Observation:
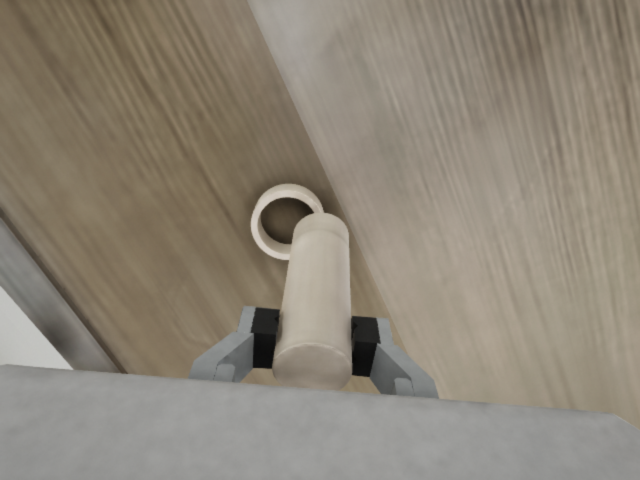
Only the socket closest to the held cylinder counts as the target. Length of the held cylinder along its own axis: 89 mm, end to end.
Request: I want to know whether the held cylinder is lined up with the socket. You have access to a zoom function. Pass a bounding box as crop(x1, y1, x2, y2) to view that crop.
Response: crop(190, 60, 490, 360)
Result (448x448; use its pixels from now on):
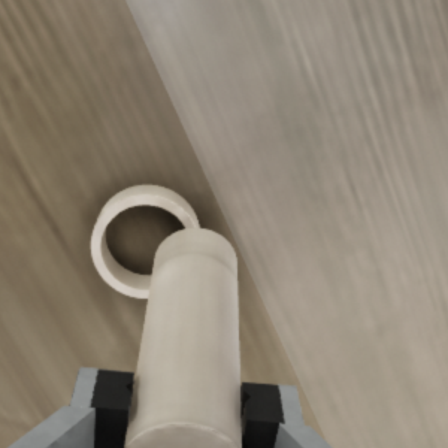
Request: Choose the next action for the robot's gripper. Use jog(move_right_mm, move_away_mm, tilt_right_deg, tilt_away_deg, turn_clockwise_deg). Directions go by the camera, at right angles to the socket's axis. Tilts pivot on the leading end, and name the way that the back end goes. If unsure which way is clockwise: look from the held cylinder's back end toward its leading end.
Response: jog(-18.3, -0.9, 1, -12, 0)
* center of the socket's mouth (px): x=145, y=248
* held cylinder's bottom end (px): x=195, y=262
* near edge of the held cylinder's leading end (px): x=199, y=226
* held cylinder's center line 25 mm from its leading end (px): x=193, y=305
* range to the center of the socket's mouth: 23.6 cm
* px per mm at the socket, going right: 2.7
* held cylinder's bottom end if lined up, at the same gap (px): x=144, y=255
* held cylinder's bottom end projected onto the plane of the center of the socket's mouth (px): x=195, y=255
